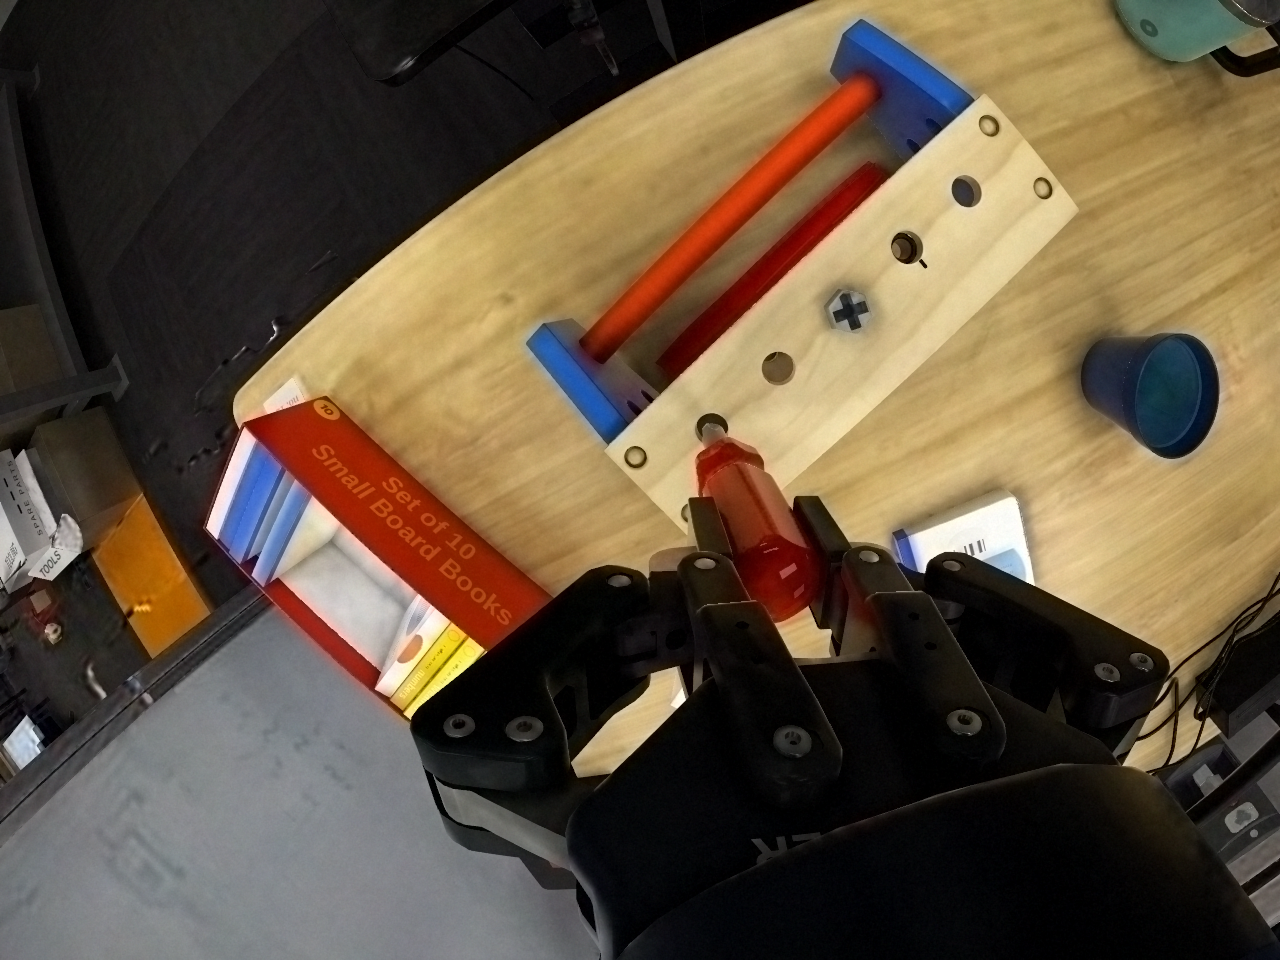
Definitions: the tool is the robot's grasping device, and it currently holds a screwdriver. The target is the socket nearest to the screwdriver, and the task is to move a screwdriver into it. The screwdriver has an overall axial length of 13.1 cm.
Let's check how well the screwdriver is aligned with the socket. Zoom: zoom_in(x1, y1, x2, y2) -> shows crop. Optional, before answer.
zoom_in(680, 370, 780, 470)
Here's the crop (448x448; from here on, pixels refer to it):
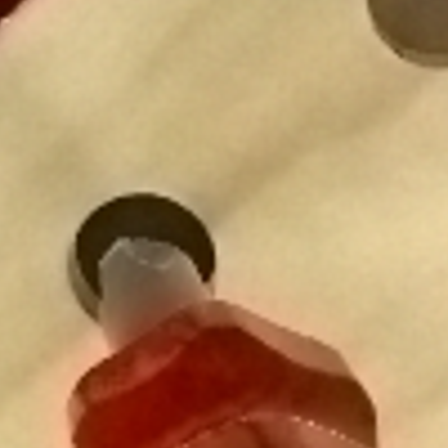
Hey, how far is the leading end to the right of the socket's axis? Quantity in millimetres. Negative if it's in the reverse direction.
-1.0
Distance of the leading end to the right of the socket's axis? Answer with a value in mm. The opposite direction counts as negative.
-1.0
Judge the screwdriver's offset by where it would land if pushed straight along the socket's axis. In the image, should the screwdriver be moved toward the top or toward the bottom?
Bottom
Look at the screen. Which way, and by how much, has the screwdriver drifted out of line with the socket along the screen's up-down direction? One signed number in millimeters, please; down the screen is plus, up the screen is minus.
-2.7 mm
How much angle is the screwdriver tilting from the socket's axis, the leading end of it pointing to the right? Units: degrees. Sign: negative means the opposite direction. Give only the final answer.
-10
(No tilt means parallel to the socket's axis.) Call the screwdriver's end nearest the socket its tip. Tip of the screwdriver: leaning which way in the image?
Left
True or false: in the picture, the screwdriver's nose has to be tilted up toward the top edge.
False
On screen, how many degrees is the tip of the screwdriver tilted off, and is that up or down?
4°, up
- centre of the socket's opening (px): (143, 266)
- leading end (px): (130, 256)
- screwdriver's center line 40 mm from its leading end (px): (190, 395)
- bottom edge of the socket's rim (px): (140, 337)
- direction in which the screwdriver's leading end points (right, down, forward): [-0.02, -0.37, 0.93]
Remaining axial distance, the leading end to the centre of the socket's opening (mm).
Unclear from nearly end-on: about 3 to 32 mm. A look from the side would settle it.
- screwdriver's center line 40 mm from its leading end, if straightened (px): (109, 361)
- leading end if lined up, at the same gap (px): (139, 284)
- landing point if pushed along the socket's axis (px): (134, 240)
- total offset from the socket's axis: 2.8 mm
